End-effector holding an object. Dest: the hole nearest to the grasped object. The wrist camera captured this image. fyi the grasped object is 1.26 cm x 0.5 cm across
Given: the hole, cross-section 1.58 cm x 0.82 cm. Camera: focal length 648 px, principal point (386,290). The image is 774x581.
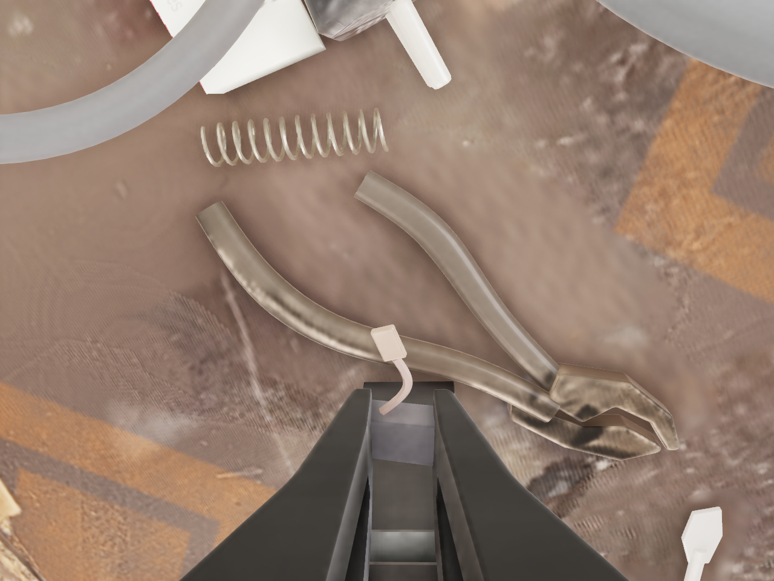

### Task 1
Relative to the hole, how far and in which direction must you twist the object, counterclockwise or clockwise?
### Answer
Twist it 8° counterclockwise.

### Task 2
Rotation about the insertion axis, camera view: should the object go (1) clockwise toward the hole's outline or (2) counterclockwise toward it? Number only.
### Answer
2

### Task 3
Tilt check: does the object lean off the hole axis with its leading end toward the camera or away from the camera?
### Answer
away

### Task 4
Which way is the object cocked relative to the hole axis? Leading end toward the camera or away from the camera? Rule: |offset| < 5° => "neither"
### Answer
away

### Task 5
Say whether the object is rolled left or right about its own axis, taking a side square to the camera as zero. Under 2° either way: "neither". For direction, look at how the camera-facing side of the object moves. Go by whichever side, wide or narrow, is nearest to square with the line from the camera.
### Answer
left

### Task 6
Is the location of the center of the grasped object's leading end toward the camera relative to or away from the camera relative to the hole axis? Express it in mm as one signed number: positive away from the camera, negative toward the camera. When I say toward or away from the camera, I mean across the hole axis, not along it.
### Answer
-0.3

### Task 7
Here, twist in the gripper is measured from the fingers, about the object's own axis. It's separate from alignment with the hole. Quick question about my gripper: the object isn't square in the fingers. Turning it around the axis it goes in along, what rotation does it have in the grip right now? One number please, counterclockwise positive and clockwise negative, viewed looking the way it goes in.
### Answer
-9°
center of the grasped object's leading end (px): (403,452)
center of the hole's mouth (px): (407,546)
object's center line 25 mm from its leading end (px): (398,345)
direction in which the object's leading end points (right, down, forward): [0.04, 0.81, 0.58]
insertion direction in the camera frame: [0.03, 0.95, 0.32]
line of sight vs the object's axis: 41°
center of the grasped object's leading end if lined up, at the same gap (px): (404,451)
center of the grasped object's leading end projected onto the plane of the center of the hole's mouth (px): (405,547)
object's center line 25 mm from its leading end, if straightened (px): (399,323)
